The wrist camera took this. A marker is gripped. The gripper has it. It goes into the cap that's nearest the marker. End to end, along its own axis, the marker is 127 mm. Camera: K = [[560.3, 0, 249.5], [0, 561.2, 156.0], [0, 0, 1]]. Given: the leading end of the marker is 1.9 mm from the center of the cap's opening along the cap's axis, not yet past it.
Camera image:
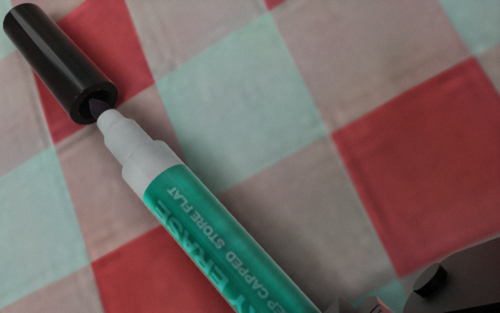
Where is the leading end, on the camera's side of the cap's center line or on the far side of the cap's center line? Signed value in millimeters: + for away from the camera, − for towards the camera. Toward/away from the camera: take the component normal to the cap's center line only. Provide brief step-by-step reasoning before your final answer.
Leading end at (91, 100), cap at (95, 104)
Gap along the axis ≈ 1.9 mm
Pushed straight in, it lands at (87, 96)
Its miss has a component of 11.4 px towards the camera
Scale that way ≈ 2.14 px/mm
Offset = 11.4 / 2.14 = 5.3 mm
Answer: -5.3

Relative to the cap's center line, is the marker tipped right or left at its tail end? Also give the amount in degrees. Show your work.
Leading end at (91, 100)
50 mm back along its center line: (198, 221)
If it were straight, that would be at (196, 222)
The difference has a component of 2.1 px right
At about 3.98 px/mm, that's 2.1 / 3.98 = 0.5 mm
Its tail end leans asin(0.5 / 50) = 1° that way, so its leading end points left
Answer: right, 1 degree

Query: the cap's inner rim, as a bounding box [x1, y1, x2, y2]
[78, 89, 111, 118]

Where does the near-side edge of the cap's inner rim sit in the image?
(87, 95)

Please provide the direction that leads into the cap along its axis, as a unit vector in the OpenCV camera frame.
[-0.64, -0.66, 0.39]

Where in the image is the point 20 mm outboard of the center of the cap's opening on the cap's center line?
(133, 148)

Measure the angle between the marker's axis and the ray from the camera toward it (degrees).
53 degrees
